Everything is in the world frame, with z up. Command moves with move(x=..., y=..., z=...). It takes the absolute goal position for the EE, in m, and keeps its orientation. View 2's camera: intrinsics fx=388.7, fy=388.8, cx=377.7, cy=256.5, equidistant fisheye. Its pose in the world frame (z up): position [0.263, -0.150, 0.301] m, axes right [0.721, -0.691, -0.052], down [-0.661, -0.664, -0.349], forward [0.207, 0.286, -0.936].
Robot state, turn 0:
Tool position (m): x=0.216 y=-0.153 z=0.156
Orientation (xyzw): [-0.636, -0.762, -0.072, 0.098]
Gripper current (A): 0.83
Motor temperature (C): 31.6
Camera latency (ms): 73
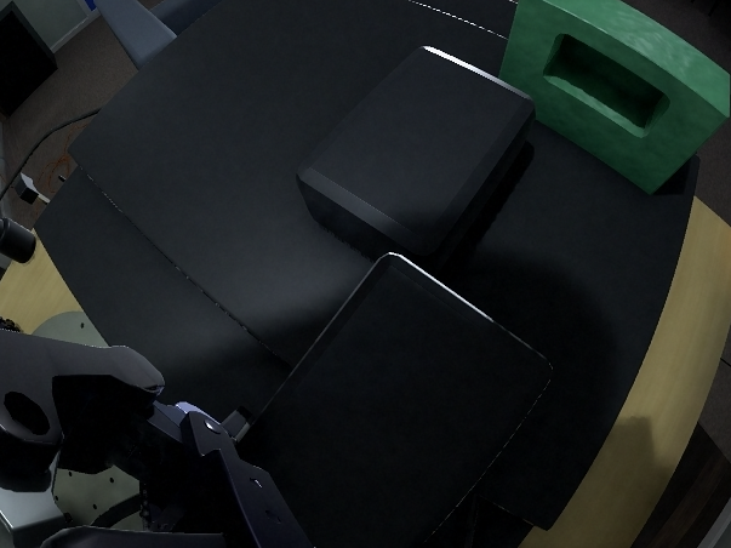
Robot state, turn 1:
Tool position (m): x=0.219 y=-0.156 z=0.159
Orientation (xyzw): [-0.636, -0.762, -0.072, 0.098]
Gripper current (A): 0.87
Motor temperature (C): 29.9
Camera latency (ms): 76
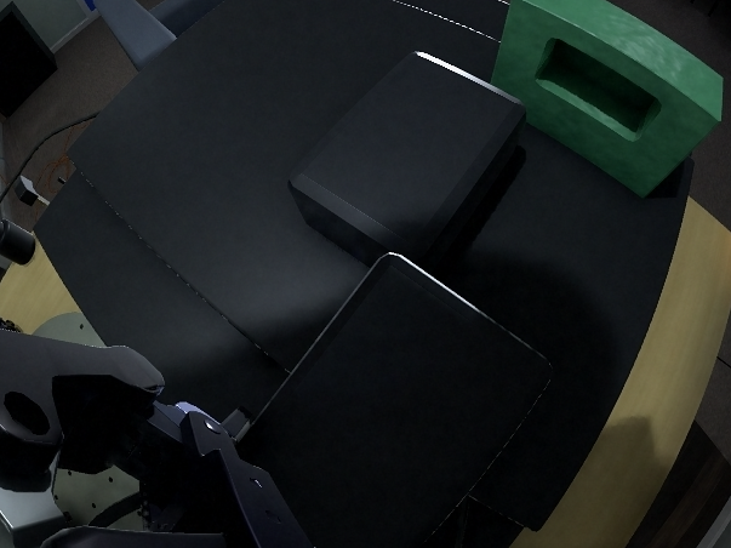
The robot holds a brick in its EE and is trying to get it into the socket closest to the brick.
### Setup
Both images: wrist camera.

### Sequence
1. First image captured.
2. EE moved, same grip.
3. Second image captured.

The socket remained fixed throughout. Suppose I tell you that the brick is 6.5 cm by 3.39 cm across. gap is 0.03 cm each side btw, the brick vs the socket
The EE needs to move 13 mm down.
move(x=0.219, y=-0.156, z=0.146)

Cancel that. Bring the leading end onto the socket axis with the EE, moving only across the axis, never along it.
move(x=0.219, y=-0.156, z=0.155)
